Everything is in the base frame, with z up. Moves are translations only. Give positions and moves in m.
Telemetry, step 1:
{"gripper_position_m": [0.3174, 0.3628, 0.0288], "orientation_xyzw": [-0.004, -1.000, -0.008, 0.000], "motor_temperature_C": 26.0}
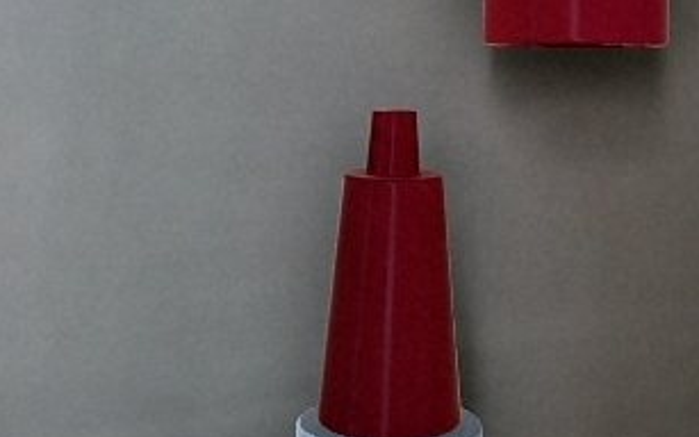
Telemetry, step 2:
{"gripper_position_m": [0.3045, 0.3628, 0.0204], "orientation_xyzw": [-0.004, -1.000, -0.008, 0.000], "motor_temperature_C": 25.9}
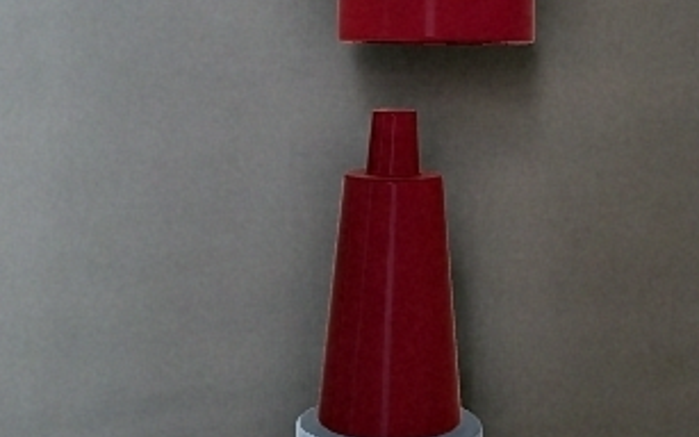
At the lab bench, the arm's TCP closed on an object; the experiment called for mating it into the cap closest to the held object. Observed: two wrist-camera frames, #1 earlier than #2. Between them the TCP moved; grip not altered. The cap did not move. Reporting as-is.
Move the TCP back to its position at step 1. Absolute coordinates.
[0.3174, 0.3628, 0.0288]
